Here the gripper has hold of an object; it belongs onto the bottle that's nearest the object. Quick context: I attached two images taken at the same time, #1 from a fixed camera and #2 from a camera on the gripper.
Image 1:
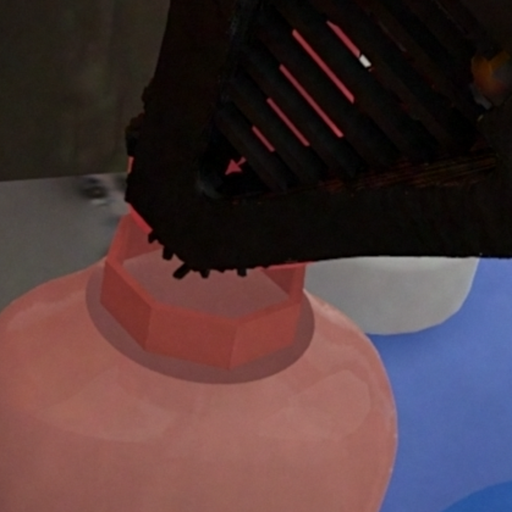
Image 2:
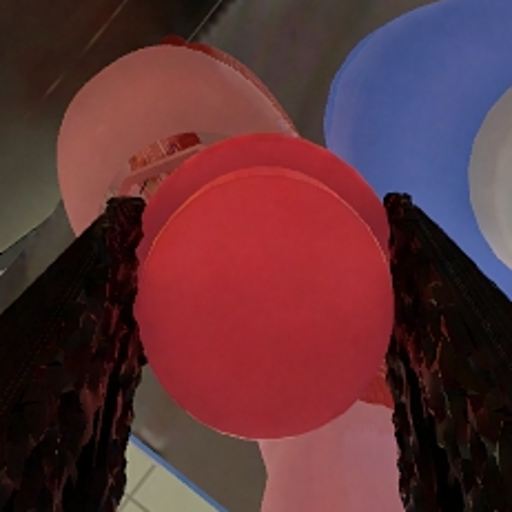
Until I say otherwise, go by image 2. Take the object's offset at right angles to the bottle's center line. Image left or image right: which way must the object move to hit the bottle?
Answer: Image left
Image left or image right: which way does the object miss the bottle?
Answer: Image right
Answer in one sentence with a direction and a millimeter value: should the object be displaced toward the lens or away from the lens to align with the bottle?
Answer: It should be displaced 1.6 mm away from the lens.
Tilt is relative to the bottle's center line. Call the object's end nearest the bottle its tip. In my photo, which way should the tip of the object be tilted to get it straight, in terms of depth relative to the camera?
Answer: Toward the camera
